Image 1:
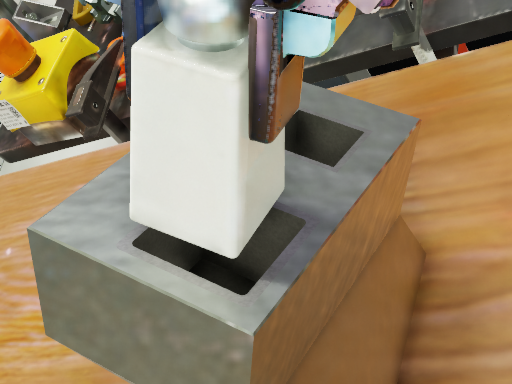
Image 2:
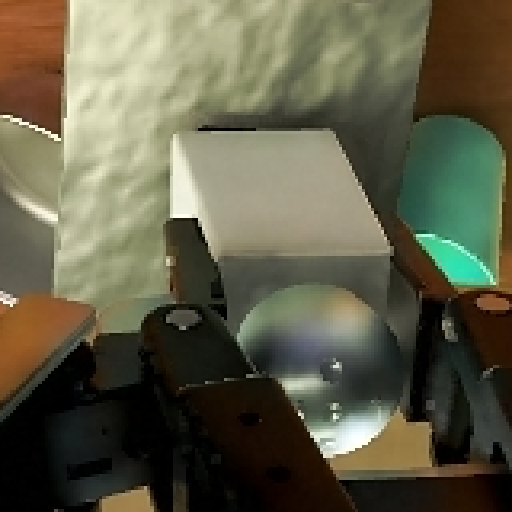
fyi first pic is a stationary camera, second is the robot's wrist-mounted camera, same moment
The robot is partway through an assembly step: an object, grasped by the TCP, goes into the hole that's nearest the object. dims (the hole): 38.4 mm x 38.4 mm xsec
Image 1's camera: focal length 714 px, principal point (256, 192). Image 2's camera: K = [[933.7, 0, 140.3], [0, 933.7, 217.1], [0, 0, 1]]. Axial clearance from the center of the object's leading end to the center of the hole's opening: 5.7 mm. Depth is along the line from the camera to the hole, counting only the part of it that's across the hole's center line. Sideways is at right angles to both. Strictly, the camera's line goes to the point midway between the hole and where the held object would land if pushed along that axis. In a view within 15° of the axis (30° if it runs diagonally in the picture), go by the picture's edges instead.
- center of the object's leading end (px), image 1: (209, 203)
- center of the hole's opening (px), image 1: (221, 232)
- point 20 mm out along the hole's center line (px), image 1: (223, 177)
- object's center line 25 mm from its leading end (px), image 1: (209, 137)
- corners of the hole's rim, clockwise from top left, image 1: (129, 244), (202, 179), (308, 221), (244, 297)
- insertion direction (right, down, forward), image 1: [-0.06, 0.80, 0.60]
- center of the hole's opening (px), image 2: (274, 214)
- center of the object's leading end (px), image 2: (250, 205)
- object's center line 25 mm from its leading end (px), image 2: (269, 253)
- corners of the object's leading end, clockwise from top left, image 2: (171, 131), (334, 128), (323, 275), (170, 279)
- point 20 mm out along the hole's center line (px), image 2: (288, 244)
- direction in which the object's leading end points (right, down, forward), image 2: [-0.04, -0.38, 0.92]
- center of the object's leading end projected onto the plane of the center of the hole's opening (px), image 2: (246, 198)
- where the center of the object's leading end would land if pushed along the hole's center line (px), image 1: (209, 218)
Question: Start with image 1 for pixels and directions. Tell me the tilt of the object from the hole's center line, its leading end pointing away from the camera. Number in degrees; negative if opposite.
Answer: 4
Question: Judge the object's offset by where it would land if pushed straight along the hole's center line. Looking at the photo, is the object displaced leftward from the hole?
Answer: Yes
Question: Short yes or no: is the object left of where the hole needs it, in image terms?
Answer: Yes
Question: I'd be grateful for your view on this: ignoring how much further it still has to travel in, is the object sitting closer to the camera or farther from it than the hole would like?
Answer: farther
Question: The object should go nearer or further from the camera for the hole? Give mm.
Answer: Nearer, 6 mm.
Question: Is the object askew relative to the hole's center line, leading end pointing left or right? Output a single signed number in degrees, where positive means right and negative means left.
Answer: 1
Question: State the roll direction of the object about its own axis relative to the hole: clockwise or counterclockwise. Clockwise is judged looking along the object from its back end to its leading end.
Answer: counterclockwise
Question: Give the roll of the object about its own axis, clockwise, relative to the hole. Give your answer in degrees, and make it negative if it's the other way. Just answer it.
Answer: -5
